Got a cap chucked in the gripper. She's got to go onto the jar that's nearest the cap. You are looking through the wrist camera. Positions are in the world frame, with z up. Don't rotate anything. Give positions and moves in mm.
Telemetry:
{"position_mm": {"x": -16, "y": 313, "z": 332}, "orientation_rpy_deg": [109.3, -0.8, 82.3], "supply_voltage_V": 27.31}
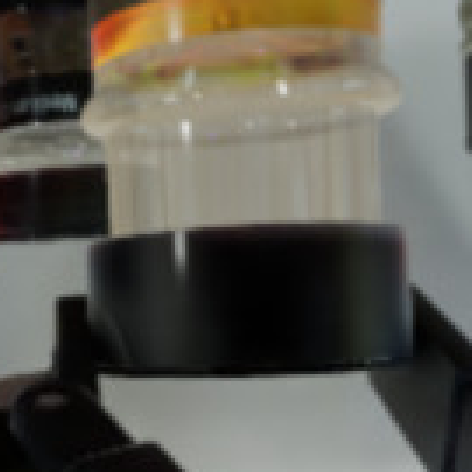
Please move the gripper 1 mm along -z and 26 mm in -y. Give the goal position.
{"x": -16, "y": 287, "z": 331}
